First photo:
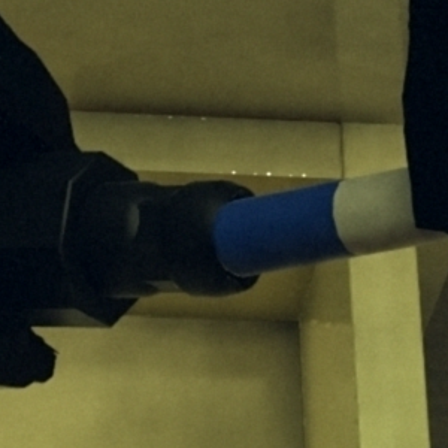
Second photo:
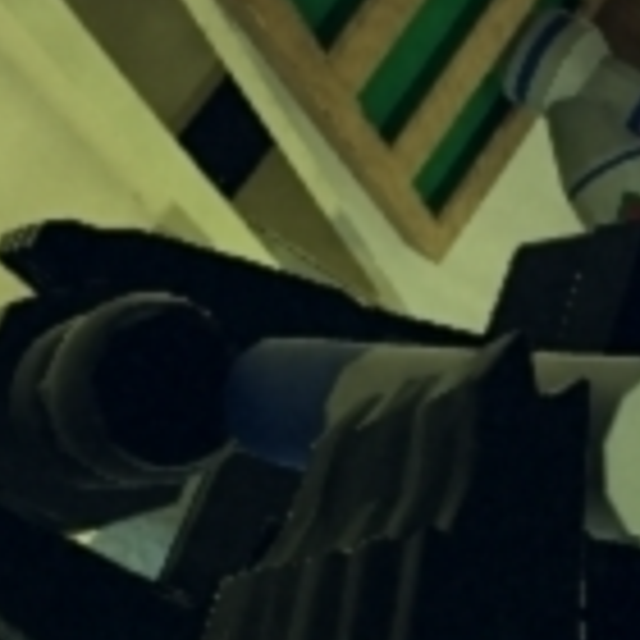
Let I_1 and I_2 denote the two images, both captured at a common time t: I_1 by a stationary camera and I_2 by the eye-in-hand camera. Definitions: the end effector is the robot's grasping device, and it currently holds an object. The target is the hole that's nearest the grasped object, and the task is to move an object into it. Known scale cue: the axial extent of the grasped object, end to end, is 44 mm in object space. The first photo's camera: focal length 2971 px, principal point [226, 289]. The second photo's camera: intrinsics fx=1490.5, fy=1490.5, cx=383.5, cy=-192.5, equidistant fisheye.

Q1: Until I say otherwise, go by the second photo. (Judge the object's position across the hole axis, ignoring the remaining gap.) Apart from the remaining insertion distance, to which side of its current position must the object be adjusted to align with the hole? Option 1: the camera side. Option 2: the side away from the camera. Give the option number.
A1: 1
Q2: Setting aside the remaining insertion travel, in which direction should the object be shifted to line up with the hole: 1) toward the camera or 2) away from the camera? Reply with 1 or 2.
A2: 1
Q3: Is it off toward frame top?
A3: No
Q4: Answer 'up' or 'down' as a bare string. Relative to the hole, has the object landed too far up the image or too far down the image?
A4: down
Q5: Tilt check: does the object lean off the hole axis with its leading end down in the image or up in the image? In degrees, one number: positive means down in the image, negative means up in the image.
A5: -9
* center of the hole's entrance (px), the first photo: [243, 239]
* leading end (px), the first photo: [230, 240]
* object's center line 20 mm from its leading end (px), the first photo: [377, 212]
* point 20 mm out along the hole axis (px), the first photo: [394, 238]
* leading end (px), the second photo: [275, 398]
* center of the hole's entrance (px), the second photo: [167, 384]
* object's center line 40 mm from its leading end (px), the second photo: [627, 448]
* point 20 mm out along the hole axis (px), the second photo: [274, 354]
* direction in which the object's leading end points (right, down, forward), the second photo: [-0.48, 0.28, 0.83]
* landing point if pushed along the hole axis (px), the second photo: [262, 401]
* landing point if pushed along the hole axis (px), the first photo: [212, 240]
